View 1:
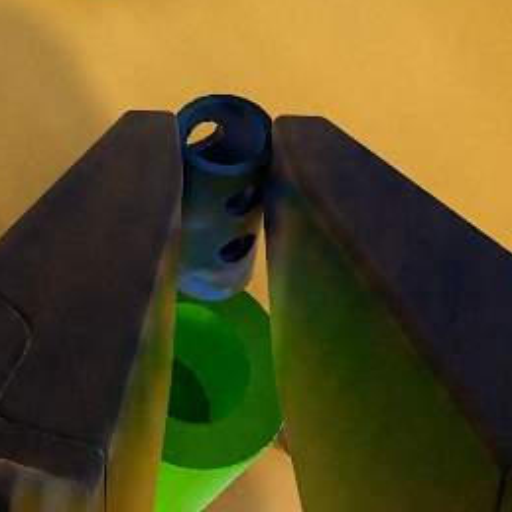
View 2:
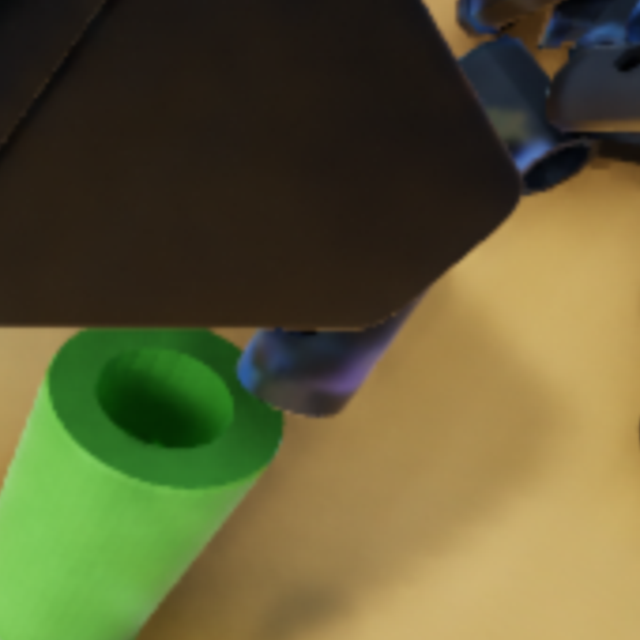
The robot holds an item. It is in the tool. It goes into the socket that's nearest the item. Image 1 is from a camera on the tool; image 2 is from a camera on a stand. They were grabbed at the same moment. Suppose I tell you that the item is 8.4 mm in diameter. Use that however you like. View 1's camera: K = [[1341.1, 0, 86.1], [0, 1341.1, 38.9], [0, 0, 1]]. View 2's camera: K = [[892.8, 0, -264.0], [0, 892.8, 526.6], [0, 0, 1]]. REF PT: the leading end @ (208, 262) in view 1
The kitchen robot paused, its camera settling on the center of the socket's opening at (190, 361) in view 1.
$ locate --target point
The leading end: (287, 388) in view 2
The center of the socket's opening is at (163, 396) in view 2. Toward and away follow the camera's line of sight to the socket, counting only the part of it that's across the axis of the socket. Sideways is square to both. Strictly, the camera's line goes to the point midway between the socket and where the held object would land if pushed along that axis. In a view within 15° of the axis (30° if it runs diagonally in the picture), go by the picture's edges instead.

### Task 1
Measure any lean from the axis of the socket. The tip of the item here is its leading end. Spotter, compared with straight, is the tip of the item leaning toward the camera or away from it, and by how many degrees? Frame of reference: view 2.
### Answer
Toward the camera, 16.0°
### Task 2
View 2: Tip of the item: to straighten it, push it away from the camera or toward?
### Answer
Away
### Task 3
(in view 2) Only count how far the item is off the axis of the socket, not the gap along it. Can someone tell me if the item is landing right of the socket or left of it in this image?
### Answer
It's landing right of it.
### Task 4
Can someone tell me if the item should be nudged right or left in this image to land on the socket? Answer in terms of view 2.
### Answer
It should be nudged left.
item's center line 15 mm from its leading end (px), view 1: (221, 156)
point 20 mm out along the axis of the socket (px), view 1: (273, 259)
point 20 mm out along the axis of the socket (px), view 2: (278, 192)
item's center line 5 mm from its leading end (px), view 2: (322, 334)
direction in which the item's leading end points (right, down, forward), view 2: [-0.11, 0.72, 0.68]
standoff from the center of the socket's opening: 2.5 mm
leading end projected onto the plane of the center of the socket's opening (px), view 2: (273, 408)
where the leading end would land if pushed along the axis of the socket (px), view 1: (199, 274)
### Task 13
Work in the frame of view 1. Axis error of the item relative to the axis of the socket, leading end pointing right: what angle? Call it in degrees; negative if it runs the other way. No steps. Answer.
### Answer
+16.0
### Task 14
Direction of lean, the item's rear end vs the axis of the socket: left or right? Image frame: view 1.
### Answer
left
